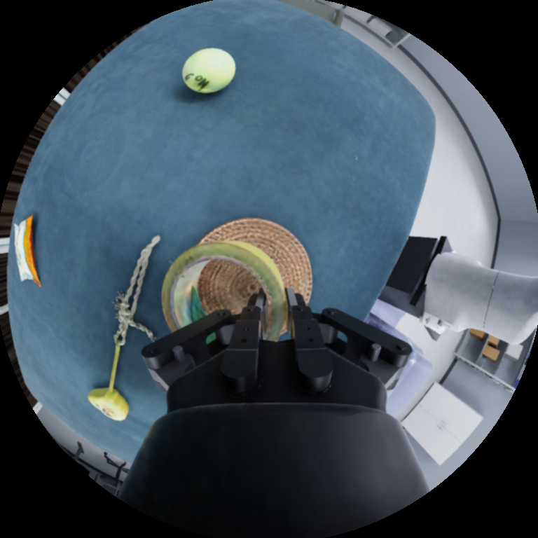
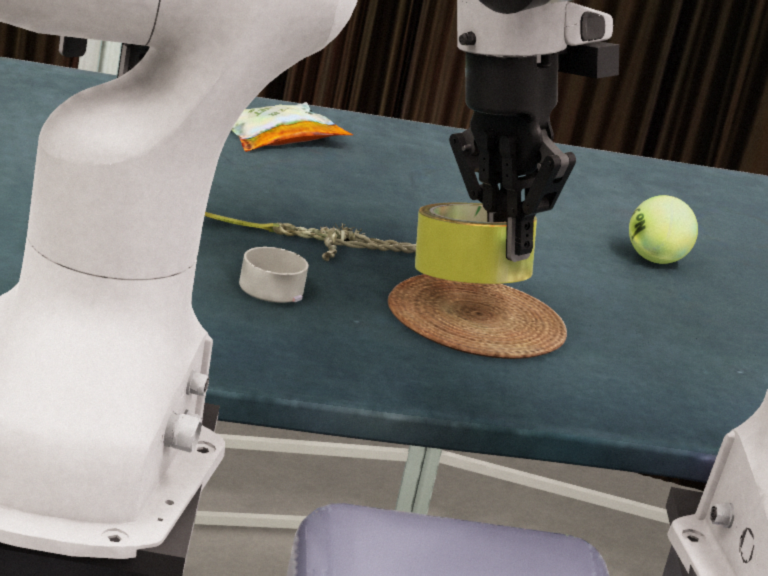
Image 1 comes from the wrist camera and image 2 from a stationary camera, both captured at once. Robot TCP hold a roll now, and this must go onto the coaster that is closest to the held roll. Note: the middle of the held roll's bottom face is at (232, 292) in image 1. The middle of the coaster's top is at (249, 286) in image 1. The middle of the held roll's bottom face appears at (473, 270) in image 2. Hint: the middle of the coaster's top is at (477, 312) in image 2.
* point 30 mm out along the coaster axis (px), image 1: (252, 294)
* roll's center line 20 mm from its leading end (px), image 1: (227, 298)
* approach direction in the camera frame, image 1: [-0.19, -0.17, 0.97]
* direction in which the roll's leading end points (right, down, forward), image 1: [0.04, -0.17, 0.99]
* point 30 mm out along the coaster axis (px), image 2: (485, 280)
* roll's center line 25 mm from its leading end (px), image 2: (475, 242)
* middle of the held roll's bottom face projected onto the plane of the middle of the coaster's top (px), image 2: (466, 301)
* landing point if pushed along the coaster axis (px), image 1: (232, 284)
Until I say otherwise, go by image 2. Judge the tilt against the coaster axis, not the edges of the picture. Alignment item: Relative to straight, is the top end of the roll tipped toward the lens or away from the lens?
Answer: The top end is tipped 9.8° away from the lens.
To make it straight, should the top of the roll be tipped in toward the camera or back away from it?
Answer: It should be tipped 9.8 degrees in toward the camera.
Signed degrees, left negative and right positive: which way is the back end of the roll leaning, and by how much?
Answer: -8.6°
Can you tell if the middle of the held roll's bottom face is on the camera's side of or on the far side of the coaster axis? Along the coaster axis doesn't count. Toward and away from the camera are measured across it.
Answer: far side
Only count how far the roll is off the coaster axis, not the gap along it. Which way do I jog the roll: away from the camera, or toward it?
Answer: toward
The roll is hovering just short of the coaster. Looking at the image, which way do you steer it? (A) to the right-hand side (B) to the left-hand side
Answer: A
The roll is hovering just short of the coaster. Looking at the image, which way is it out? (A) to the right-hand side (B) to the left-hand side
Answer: B
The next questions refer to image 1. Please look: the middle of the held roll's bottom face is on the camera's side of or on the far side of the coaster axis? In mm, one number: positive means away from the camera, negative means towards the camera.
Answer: -5.9
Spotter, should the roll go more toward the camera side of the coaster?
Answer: No
